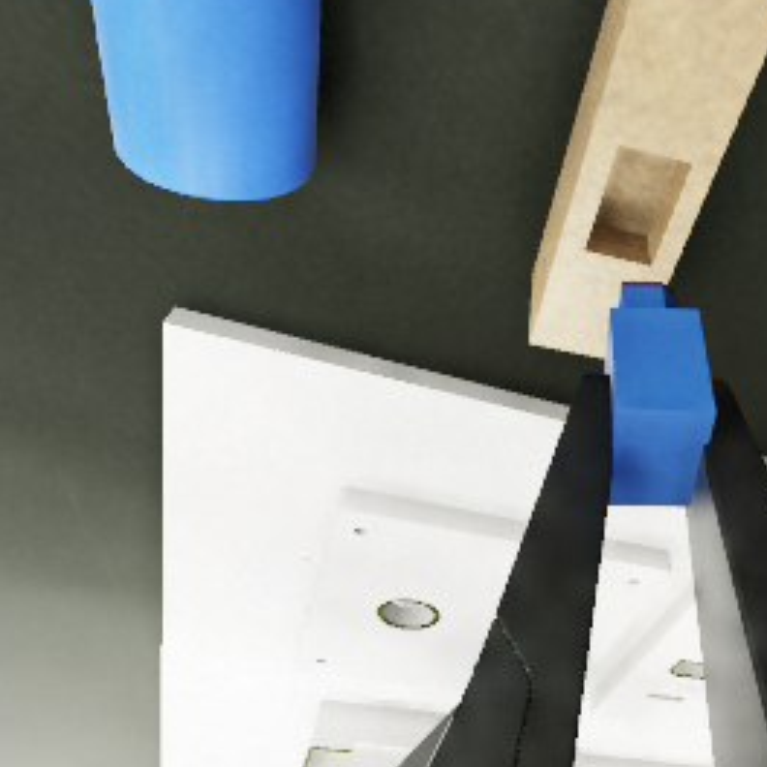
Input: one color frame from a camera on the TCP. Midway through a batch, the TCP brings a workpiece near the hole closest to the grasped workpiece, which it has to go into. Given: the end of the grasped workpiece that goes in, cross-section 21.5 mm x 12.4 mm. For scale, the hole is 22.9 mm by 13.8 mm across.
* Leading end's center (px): [642, 323]
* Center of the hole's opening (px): [636, 209]
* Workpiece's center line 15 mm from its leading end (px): [649, 395]
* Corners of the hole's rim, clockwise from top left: [618, 144], [692, 164], [651, 266], [584, 250]
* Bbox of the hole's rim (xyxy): [584, 144, 692, 266]
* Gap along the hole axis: 31.8 mm
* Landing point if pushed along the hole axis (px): [631, 215]
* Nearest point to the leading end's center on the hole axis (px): [648, 317]

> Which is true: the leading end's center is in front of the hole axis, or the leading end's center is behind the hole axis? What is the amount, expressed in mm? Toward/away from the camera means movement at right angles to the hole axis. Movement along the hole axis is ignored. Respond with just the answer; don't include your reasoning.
Behind, 1.1 mm

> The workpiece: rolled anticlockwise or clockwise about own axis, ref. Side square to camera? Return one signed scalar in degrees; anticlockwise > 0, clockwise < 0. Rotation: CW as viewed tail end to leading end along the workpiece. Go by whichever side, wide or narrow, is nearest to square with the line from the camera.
-9

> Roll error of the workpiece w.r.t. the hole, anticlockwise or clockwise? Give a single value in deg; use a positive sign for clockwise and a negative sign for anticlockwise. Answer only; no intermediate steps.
-13

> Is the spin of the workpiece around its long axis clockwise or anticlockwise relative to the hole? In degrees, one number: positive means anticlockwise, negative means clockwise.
13

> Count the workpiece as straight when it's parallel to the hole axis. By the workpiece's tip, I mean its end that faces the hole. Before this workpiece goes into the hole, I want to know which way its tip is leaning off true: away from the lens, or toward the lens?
Toward the lens

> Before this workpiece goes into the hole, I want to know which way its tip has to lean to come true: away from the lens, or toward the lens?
Away from the lens

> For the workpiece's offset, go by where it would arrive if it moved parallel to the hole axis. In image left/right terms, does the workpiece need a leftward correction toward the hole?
No

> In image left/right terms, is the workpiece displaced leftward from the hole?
Yes
